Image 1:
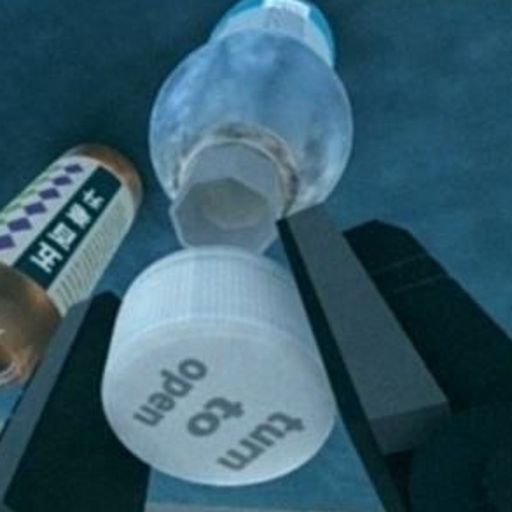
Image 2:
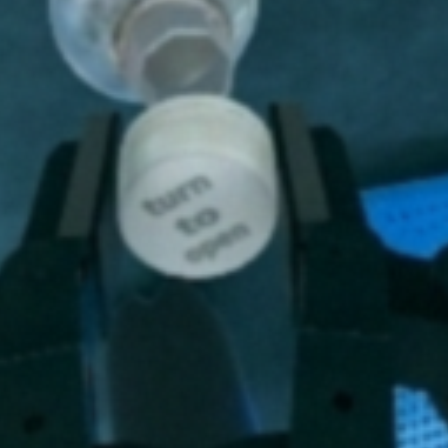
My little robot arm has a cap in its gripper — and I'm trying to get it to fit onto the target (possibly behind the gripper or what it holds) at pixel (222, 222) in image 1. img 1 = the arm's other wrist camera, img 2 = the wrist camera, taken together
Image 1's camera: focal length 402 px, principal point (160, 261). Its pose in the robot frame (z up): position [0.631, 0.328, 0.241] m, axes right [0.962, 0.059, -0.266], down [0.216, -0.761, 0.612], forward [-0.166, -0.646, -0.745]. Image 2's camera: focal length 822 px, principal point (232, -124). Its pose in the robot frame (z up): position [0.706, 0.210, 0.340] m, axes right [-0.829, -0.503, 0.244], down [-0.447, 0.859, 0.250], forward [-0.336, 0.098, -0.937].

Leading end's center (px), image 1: (215, 331)
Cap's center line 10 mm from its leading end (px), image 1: (214, 377)
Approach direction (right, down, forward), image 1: [0.27, -0.61, 0.74]
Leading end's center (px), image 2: (197, 158)
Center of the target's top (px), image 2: (186, 74)
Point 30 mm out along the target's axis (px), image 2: (213, 143)
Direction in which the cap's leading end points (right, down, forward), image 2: [-0.04, -0.35, 0.93]
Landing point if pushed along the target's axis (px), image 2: (168, 76)
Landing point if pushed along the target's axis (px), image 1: (240, 217)
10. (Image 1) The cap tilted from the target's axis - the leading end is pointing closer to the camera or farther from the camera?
Farther
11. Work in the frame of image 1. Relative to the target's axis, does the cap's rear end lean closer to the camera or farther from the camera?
Closer
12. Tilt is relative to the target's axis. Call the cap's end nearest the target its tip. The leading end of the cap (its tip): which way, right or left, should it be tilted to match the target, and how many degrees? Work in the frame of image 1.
Right, 7°
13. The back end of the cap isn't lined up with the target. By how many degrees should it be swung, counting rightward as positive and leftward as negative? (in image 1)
-7°
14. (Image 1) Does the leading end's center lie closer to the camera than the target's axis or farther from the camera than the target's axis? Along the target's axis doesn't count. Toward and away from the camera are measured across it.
Closer
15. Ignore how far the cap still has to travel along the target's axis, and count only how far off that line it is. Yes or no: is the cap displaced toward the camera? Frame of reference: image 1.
Yes
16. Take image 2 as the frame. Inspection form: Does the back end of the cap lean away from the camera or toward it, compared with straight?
The back end leans 2° away from the camera.
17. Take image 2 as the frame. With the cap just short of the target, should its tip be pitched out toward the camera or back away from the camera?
Back away from the camera
